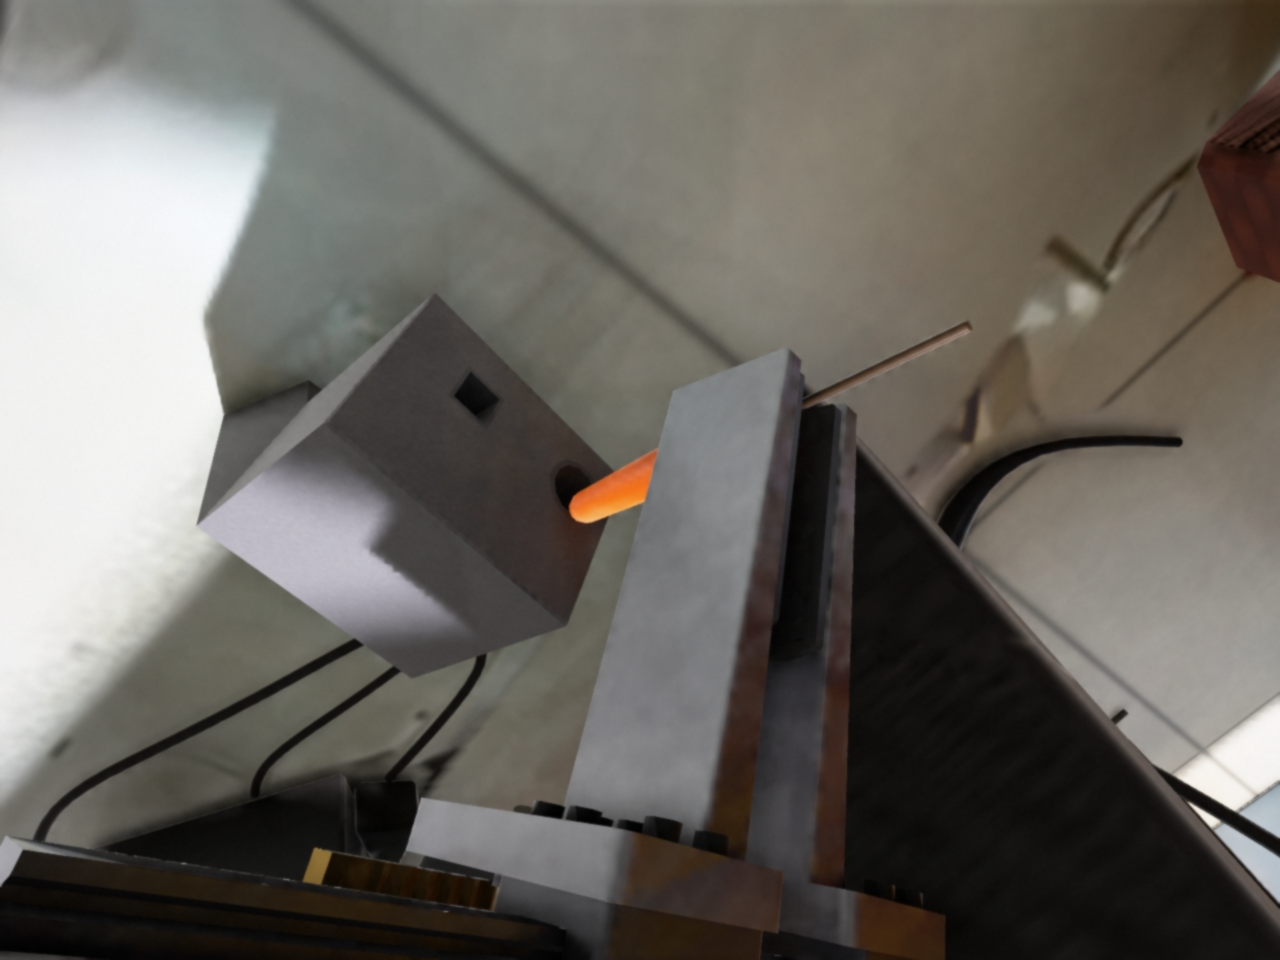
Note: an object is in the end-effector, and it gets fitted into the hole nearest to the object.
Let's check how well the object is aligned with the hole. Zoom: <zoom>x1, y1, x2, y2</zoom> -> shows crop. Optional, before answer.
<zoom>500, 420, 700, 620</zoom>
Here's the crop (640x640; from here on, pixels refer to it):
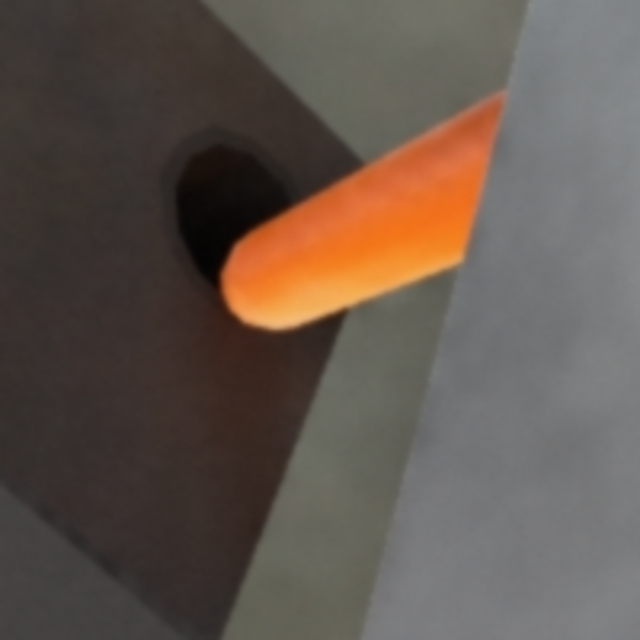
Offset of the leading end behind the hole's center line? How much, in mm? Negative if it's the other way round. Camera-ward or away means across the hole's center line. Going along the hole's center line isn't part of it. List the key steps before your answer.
Leading end at x=248, y=290, hole at x=241, y=227
Gap along the axis ≈ 1.8 mm
Pushed straight in, it lands at x=230, y=298
Its miss has a component of 41.0 px toward the viewer
Scale that way ≈ 9.85 px/mm
Offset = 41.0 / 9.85 = 4.2 mm
=> -4.2
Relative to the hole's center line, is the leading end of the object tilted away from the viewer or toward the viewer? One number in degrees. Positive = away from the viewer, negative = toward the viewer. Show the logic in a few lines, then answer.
If it were straight, the object would be seen about 48° from end-on
It's seen about 49° from end-on
Its back end leans 49 - 48 = 1° away from the viewer, so its leading end points toward the viewer
=> -1
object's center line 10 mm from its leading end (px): x=355, y=240
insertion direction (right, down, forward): [-0.73, 0.34, 0.60]
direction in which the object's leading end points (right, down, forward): [-0.73, 0.35, 0.59]
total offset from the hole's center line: 5.8 mm
